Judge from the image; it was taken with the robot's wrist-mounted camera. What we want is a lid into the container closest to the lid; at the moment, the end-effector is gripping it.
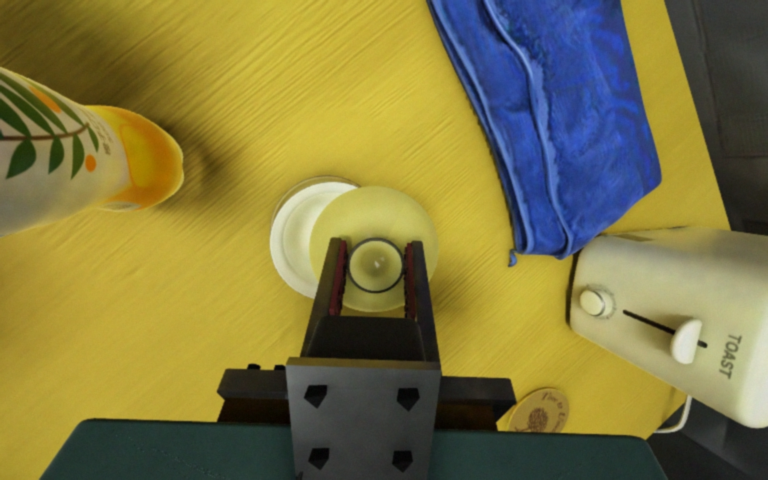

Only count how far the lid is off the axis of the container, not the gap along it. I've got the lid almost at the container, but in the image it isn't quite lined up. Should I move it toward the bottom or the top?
bottom

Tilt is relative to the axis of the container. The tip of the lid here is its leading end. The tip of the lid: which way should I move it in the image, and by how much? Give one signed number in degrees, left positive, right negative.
12°

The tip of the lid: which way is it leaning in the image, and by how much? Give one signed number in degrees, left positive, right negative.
-12°

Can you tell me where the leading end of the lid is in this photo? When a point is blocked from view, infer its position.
(374, 251)

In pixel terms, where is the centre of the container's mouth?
(334, 243)

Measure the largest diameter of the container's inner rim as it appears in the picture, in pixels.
119

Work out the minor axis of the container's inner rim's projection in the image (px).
113

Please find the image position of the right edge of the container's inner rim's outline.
(391, 240)

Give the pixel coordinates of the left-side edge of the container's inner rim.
(272, 247)

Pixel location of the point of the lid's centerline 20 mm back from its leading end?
(375, 260)

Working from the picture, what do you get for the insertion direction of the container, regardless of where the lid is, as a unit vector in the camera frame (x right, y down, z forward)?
[-0.25, -0.21, 0.94]

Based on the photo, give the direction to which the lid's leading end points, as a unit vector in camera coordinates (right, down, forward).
[-0.05, -0.20, 0.98]

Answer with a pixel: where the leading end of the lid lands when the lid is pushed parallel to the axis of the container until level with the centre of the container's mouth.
(358, 234)

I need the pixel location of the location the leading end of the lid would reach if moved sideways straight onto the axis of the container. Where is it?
(343, 264)
